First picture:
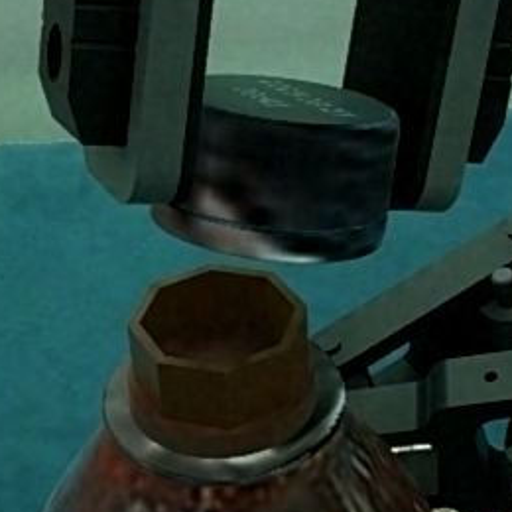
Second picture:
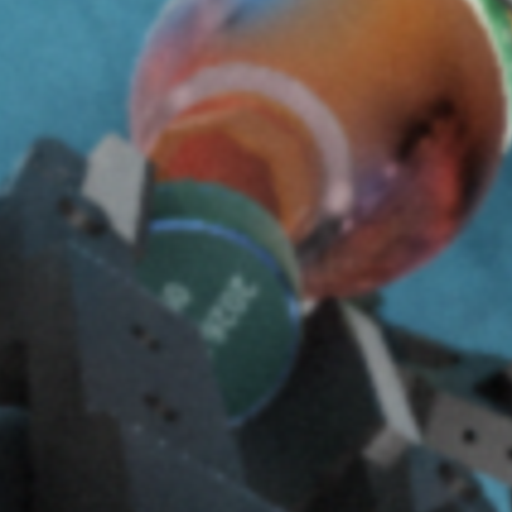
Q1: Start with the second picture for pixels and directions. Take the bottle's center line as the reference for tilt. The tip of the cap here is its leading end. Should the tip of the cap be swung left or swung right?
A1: It should be swung right.

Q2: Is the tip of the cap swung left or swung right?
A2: It's swung left.

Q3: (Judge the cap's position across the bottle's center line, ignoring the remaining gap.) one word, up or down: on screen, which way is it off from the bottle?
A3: down

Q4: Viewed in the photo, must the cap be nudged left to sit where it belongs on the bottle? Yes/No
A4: Yes

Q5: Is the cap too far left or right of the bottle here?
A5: right

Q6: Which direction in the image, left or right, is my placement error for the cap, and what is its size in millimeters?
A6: Right, 2.1 mm
